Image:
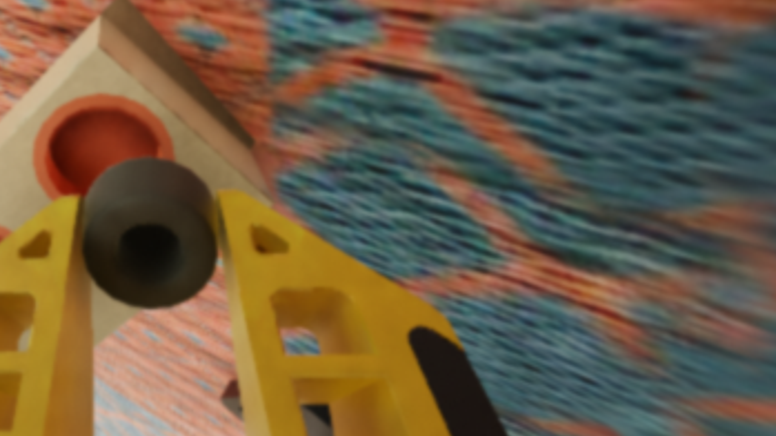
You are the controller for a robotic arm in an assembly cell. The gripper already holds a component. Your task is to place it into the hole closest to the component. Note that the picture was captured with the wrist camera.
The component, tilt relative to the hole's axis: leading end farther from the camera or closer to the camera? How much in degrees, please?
Farther, 2 degrees

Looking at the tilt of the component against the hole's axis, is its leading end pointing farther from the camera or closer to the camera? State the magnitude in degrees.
Farther, 2 degrees

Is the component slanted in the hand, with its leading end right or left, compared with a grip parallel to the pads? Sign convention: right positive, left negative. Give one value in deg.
0

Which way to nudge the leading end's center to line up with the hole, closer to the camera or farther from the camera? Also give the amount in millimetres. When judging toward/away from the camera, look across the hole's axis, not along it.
Farther, 0.1 mm

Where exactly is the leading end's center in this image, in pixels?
(149, 215)

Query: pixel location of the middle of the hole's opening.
(102, 160)

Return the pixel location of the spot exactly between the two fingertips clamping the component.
(146, 202)

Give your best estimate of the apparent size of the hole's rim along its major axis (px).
116 px

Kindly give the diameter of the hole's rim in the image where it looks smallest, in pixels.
104 px

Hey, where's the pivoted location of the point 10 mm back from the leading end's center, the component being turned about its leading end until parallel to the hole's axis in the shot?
(152, 245)

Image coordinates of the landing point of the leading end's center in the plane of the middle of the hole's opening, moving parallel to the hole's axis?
(143, 159)
